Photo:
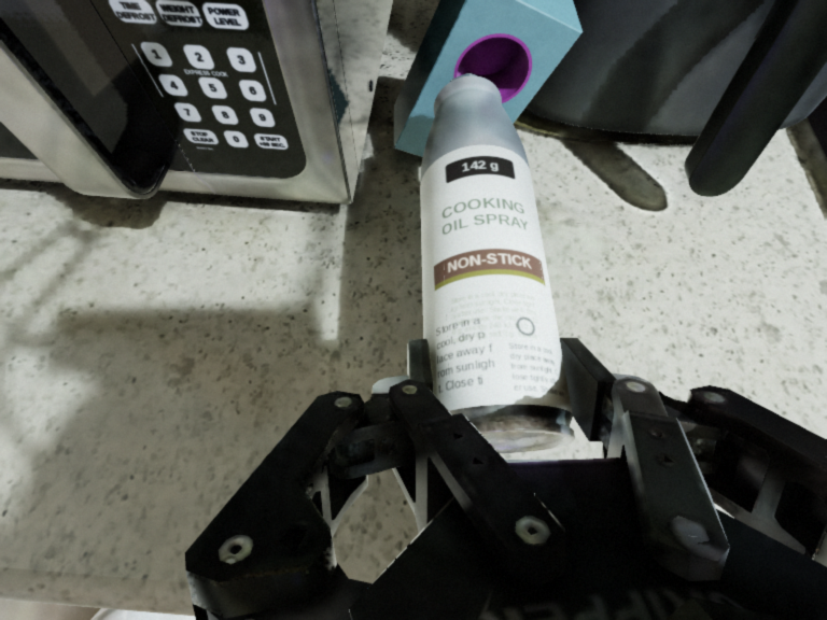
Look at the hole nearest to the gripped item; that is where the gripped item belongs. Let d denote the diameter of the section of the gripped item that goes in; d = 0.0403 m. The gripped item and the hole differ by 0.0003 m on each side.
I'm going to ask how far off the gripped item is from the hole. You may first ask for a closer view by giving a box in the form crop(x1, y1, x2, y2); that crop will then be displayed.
crop(180, 0, 640, 460)
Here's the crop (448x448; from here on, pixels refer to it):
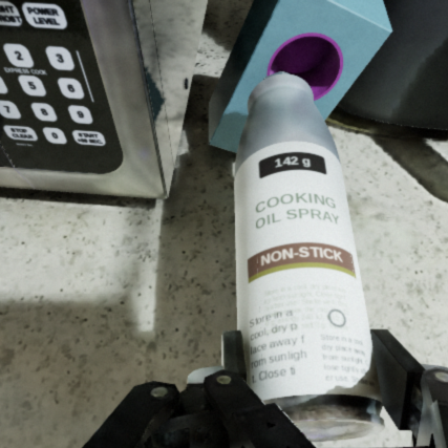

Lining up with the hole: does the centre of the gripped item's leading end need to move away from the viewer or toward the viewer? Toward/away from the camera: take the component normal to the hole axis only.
away

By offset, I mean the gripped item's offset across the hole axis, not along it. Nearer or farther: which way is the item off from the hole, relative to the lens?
Nearer

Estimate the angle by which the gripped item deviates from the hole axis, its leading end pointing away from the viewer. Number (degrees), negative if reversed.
0
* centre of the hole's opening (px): [304, 71]
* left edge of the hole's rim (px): [270, 79]
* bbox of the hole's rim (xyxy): [270, 36, 339, 101]
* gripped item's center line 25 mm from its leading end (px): [282, 123]
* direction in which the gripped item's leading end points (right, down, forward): [-0.01, -0.90, 0.44]
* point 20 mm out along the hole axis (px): [308, 93]
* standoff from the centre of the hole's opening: 22 mm
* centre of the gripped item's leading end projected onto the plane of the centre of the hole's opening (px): [276, 66]
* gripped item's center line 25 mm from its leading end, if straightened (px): [282, 123]
